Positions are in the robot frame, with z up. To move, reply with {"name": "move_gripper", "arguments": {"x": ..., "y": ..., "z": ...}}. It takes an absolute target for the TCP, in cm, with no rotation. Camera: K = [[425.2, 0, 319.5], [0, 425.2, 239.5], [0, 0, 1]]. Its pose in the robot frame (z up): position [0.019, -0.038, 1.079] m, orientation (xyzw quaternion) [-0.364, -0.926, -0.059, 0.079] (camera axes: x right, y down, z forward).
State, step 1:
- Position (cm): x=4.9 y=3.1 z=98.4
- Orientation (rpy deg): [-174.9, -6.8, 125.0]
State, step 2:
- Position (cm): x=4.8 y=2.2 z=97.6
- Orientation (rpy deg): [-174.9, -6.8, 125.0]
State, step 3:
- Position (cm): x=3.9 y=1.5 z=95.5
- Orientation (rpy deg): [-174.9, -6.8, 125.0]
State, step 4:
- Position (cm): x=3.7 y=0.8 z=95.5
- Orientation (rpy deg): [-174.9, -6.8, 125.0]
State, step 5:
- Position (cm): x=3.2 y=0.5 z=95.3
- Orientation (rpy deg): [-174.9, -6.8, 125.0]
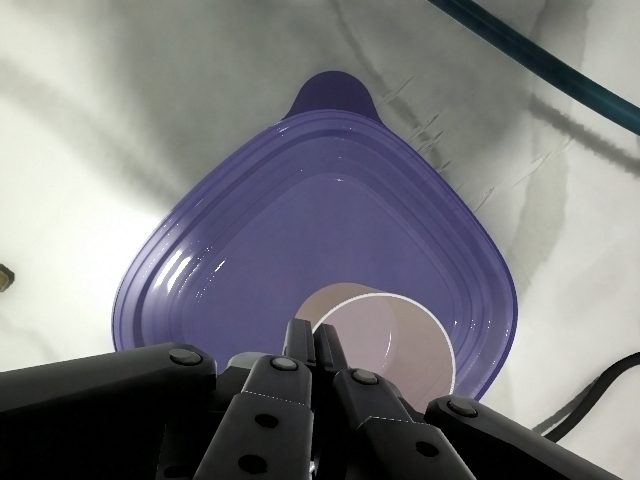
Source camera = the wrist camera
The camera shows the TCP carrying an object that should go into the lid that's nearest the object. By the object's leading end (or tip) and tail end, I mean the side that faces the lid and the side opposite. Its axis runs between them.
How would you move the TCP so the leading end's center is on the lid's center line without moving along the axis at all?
{"name": "move_gripper", "arguments": {"x": 3.1, "y": 0.6, "z": 95.3}}

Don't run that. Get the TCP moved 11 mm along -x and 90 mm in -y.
{"name": "move_gripper", "arguments": {"x": 2.1, "y": -8.5, "z": 95.3}}
